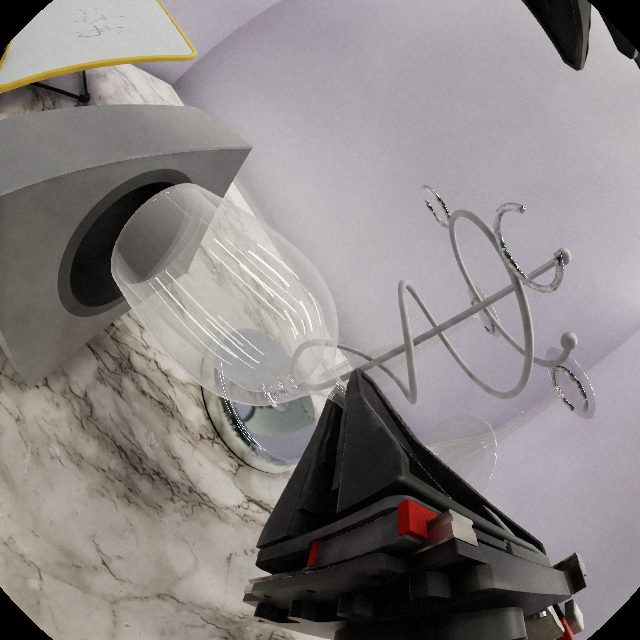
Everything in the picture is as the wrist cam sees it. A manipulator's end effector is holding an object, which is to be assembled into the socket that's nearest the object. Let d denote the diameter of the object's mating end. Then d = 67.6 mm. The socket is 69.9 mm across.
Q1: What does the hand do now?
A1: Swing the object's tail end 3.5 degrees away from the camera, pivoting on its leading end. Move the object 13.2 mm down in the image and 2.5 mm towards the camera. Then guide it straight in.
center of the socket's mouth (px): [131, 248]
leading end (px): [161, 237]
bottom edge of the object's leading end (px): [120, 285]
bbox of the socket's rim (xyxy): [70, 182, 185, 306]
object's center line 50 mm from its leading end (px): [236, 306]
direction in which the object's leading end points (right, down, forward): [-0.76, -0.65, -0.07]
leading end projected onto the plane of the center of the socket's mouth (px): [152, 228]
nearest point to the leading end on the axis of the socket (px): [140, 257]
